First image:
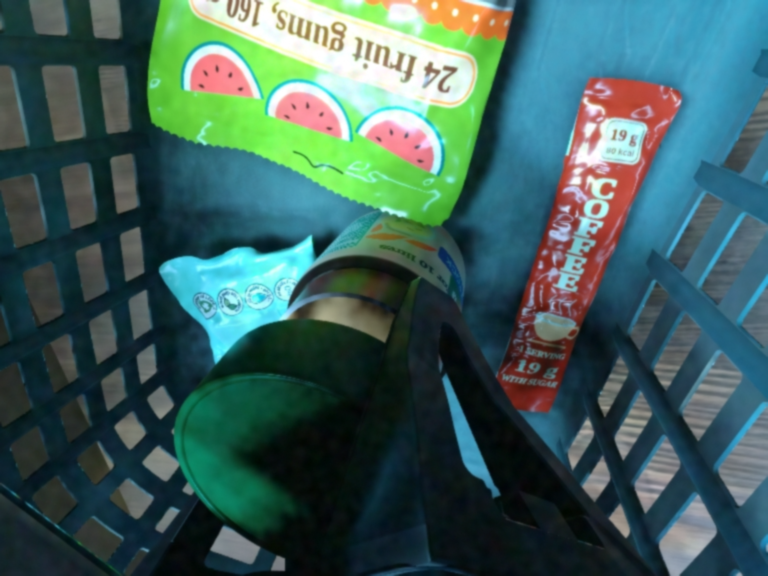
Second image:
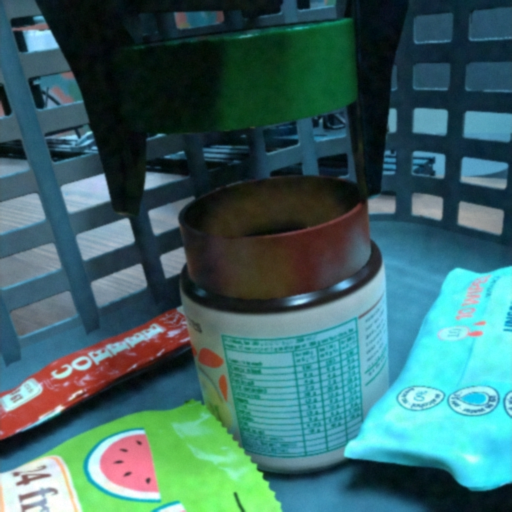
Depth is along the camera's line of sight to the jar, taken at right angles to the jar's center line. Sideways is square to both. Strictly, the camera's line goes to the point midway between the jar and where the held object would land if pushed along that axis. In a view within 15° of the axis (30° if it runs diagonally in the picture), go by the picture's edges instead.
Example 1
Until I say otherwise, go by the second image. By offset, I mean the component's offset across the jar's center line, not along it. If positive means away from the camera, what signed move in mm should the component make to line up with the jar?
+1.3 mm
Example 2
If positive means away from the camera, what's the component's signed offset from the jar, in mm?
-1.3 mm
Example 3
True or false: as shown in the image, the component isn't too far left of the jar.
False
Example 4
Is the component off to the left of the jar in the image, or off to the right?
It's off to the left.
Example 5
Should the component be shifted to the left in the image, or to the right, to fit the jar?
It should be shifted to the right.
